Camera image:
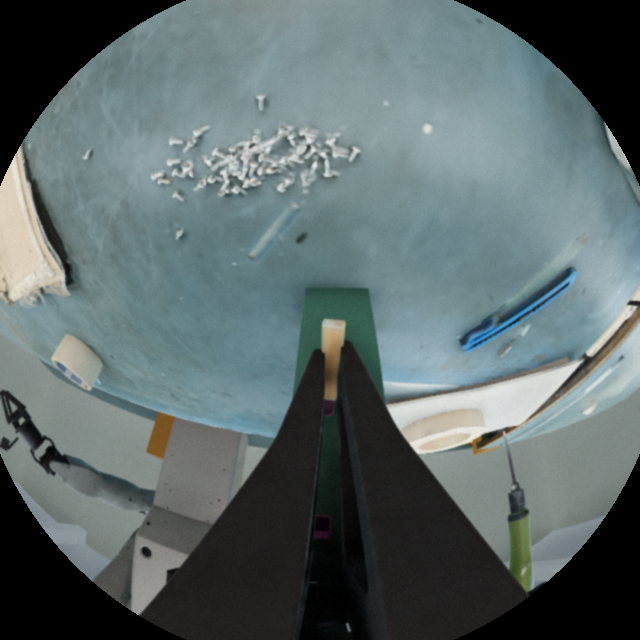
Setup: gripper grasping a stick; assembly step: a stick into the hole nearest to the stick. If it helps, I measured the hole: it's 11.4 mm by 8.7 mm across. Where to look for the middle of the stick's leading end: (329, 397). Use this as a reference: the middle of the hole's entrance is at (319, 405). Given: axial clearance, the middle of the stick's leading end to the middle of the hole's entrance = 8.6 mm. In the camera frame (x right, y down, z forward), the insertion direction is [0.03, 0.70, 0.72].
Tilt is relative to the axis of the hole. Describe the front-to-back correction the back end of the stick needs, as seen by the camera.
Leaning away from the camera
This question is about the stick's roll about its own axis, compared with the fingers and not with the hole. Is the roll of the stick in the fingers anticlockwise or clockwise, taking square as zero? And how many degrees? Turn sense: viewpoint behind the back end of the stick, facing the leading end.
clockwise, 6°
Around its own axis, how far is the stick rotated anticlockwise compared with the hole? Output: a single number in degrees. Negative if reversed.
-6
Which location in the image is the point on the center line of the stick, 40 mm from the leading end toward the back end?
(333, 332)
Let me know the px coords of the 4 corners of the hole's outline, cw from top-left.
(306, 395), (332, 396), (332, 414), (305, 413)
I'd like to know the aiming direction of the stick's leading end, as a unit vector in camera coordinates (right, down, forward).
[0.00, 0.67, 0.74]
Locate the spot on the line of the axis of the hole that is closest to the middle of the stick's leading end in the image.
(318, 396)
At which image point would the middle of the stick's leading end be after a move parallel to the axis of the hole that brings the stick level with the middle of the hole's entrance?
(329, 405)
